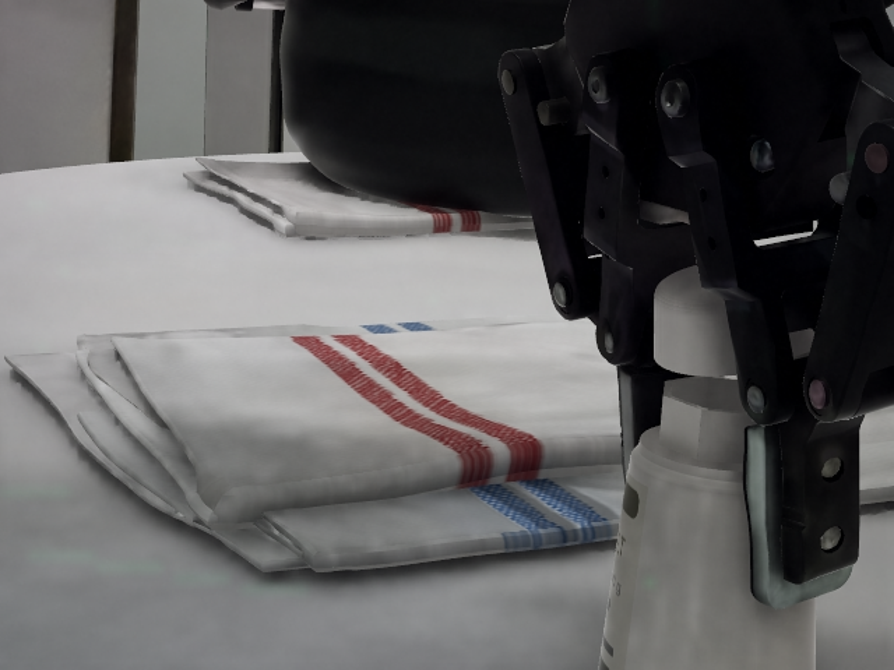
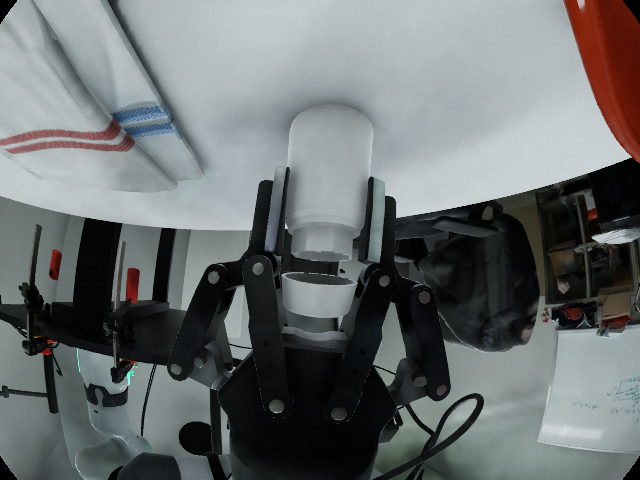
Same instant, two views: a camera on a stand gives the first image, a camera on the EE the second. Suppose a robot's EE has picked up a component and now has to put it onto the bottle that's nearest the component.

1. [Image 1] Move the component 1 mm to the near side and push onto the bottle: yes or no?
No. Tilt the component's rear end 12° right and 7° to the far side, pivoting on its leading end. Then make that move, and slide it straight on.
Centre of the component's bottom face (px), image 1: (738, 344)
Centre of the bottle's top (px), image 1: (729, 394)
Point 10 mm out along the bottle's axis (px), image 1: (734, 345)
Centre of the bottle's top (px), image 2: (322, 256)
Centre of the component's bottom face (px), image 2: (319, 278)
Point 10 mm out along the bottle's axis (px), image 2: (320, 279)
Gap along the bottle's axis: 10 mm
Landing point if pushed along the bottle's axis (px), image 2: (320, 255)
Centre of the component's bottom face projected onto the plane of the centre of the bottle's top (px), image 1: (734, 392)
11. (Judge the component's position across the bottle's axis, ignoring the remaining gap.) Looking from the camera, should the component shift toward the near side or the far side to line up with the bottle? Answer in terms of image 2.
Far side
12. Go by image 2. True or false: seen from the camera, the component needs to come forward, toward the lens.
False
